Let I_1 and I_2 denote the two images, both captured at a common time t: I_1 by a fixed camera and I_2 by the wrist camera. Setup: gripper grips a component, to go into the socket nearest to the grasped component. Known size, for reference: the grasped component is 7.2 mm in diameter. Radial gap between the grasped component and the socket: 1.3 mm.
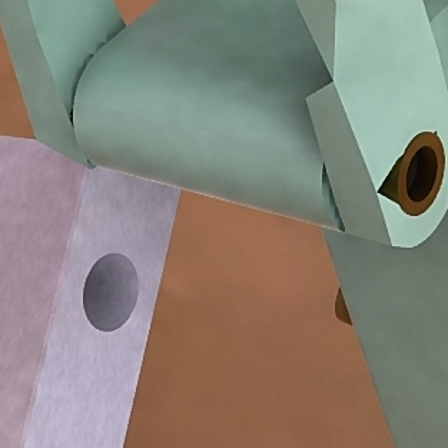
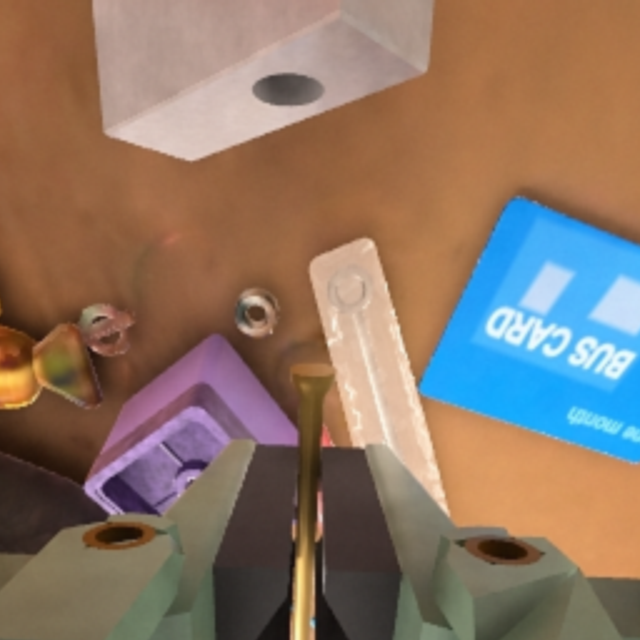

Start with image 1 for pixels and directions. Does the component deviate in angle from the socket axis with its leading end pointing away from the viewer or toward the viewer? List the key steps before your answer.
If it were straight, the component would be seen about 54° from end-on
It's seen about 65° from end-on
Its back end leans 65 - 54 = 11° away from the viewer, so its leading end points toward the viewer
Answer: Toward
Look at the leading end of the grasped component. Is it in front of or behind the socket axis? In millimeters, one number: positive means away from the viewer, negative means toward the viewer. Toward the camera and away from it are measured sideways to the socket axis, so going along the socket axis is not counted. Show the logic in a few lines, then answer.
Image 1: leading end at [352, 291], socket at [111, 292]
Image 2: leading end at [313, 369], socket at [288, 90]
Let g be the gap along the axis, d the offset away from image 1's camera, and s the offset downward in image 1
s ≈ -5.3 mm
In image 1 it looks 26.2 mm out along the axis: 0.73 g + 0.69 d + 0.01 s = 26.2
In image 2 it looks 4.4 mm across the axis (right is positive): 0.75 d - 0.67 s = 4.4
Solving: g = 34.9 mm, d = 1.1 mm
Answer: +1.1
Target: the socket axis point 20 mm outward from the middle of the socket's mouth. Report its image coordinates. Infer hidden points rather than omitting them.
[234, 316]
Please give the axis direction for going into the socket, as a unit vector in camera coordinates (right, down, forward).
[-0.72, -0.07, 0.69]
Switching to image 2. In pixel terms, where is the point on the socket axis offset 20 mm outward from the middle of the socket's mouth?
[286, 260]
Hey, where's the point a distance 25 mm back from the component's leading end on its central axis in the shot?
[306, 513]
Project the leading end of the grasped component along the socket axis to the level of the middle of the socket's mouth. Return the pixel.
[321, 80]
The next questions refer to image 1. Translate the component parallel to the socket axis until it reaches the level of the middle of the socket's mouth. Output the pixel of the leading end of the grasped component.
[125, 251]
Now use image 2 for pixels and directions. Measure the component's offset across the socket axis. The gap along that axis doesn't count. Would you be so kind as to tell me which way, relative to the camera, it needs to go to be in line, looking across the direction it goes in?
Away from the camera
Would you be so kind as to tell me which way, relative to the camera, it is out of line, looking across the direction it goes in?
Toward the camera
